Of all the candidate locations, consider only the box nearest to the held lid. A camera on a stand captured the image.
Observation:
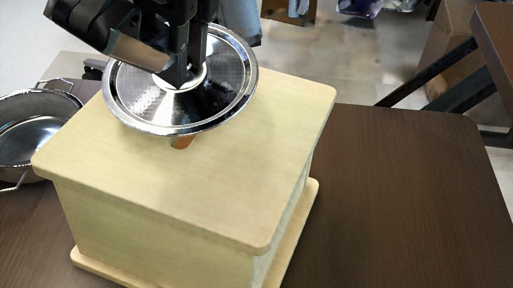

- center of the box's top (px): (198, 120)
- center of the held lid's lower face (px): (180, 75)
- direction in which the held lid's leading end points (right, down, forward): [0.02, 0.57, 0.82]
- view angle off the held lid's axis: 44 degrees
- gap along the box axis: 28.1 mm
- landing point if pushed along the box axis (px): (183, 109)
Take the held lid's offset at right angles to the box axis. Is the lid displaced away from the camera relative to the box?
Yes
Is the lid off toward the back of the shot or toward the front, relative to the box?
Toward the back
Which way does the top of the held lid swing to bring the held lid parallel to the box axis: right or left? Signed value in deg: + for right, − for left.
5
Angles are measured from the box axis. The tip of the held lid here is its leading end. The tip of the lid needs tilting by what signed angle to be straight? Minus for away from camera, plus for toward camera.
+9°
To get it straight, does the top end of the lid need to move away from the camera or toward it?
Away
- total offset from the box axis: 15.4 mm
